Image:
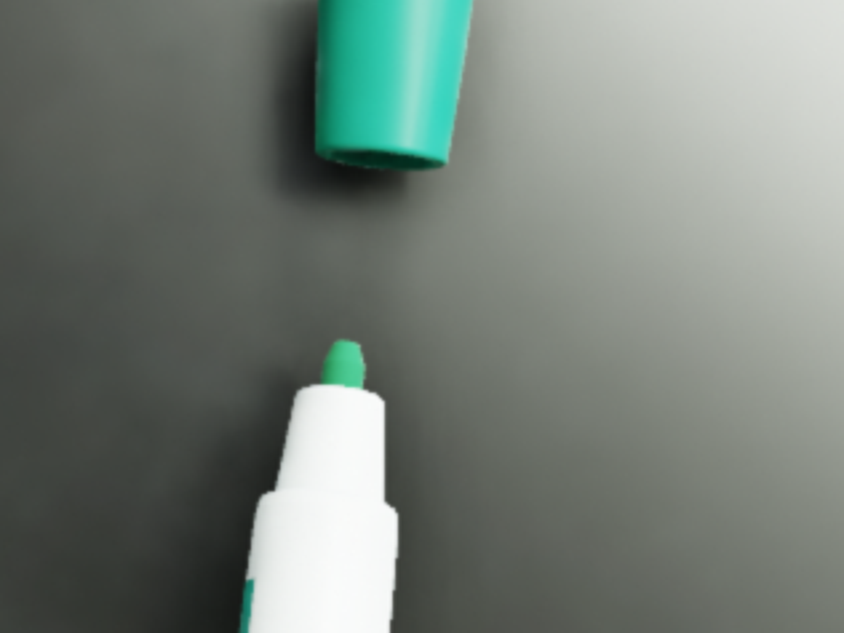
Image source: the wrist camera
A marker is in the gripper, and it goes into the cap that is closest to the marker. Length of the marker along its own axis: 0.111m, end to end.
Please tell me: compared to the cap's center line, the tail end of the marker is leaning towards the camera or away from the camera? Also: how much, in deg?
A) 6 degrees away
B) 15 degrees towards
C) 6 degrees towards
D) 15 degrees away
B
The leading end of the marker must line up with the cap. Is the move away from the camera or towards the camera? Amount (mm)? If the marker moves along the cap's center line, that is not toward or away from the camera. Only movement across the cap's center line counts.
Hard to tell from this view: probably between 1.0 mm towards and 9.0 mm away. I'd look again from closer, or from another side.
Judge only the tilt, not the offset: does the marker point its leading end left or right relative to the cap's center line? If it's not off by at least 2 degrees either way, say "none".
none
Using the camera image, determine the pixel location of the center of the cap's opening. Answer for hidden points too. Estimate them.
[380, 159]
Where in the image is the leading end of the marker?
[346, 343]
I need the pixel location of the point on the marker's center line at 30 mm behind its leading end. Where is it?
[320, 579]
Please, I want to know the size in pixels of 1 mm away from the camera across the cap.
1.1
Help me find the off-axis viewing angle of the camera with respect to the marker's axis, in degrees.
72 degrees
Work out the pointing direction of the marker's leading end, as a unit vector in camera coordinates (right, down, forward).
[0.12, -0.97, 0.21]
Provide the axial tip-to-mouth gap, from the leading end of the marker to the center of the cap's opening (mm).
23.4 mm
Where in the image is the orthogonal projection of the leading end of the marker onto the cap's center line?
[358, 345]
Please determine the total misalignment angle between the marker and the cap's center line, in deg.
15 degrees
